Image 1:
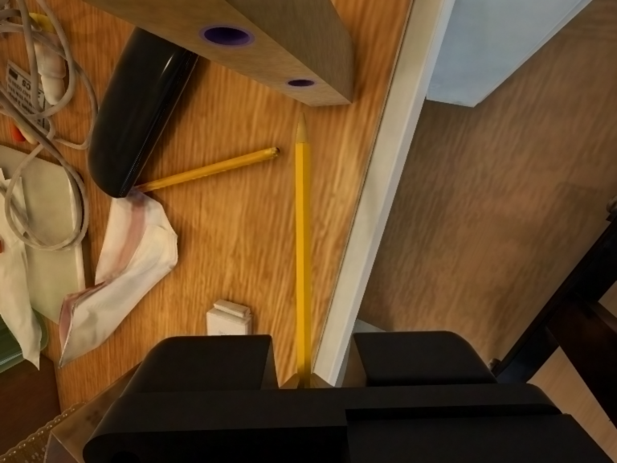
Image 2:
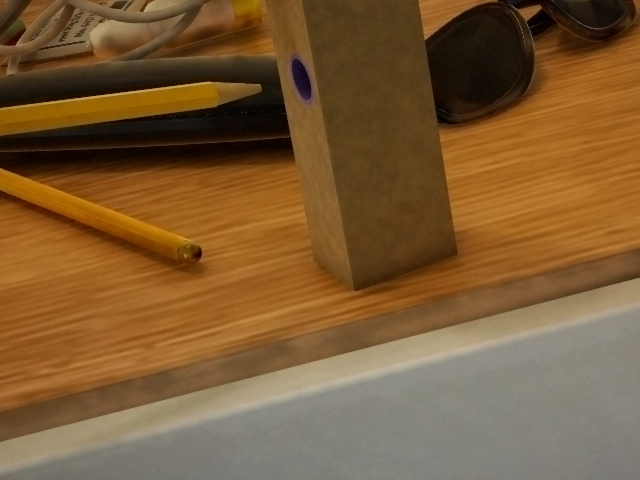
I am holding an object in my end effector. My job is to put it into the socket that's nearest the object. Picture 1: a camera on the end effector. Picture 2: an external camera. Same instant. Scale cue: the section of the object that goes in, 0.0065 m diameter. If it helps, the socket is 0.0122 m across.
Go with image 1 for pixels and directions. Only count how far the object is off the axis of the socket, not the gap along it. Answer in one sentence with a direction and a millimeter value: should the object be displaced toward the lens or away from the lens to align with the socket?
It should be displaced 2 mm away from the lens.

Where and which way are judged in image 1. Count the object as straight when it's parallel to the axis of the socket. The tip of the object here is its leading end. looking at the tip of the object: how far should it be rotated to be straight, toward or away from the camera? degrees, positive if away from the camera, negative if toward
-12°

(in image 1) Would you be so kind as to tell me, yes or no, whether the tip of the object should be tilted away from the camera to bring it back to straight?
No
